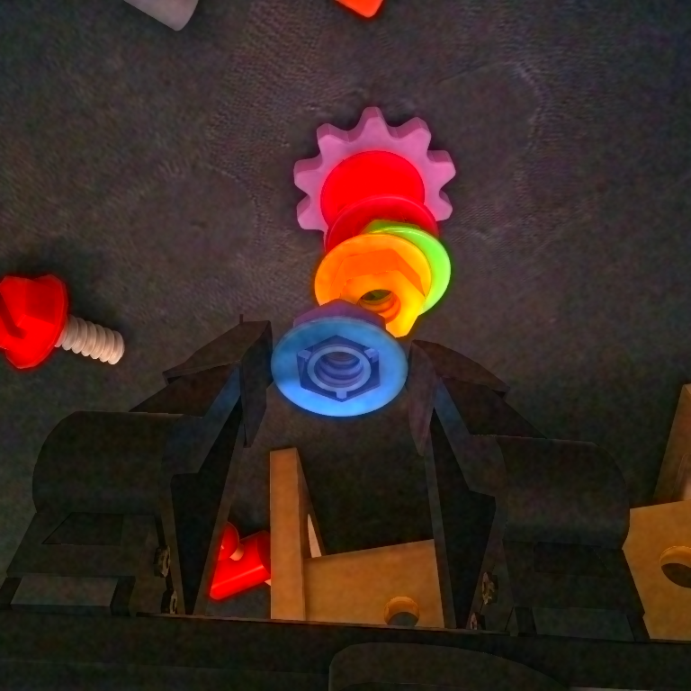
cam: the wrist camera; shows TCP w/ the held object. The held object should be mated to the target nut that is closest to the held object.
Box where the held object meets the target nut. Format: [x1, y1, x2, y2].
[170, 110, 510, 450]
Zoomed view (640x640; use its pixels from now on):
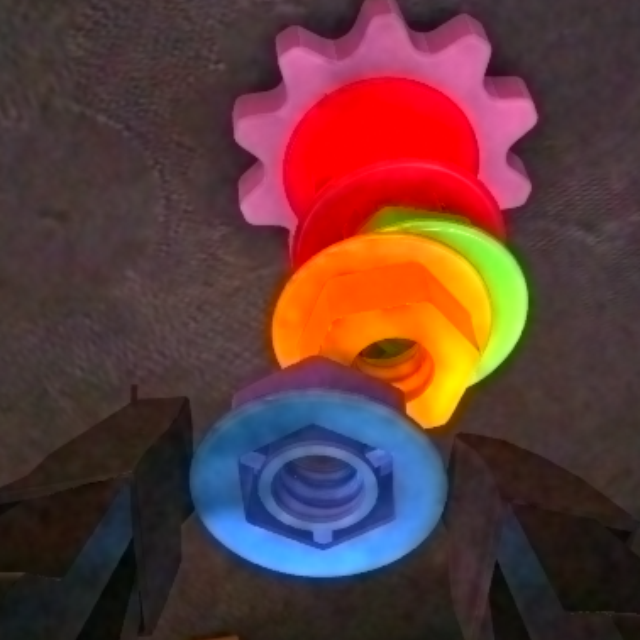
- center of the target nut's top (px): (392, 374)
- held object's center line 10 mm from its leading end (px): (318, 478)
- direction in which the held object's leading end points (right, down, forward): [0.03, -0.67, 0.74]
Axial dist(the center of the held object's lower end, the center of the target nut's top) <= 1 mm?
no
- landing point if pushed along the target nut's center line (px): (314, 377)
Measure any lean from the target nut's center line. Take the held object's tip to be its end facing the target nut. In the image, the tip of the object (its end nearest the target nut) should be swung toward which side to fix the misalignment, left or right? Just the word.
left
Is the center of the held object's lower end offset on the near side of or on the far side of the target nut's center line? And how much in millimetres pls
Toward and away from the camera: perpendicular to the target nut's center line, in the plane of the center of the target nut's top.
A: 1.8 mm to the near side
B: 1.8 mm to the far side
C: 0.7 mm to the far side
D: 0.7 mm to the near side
A
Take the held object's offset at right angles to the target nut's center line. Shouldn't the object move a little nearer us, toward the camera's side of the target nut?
No
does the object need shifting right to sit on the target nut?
yes
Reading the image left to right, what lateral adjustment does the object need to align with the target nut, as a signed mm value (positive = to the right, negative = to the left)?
+11.4 mm
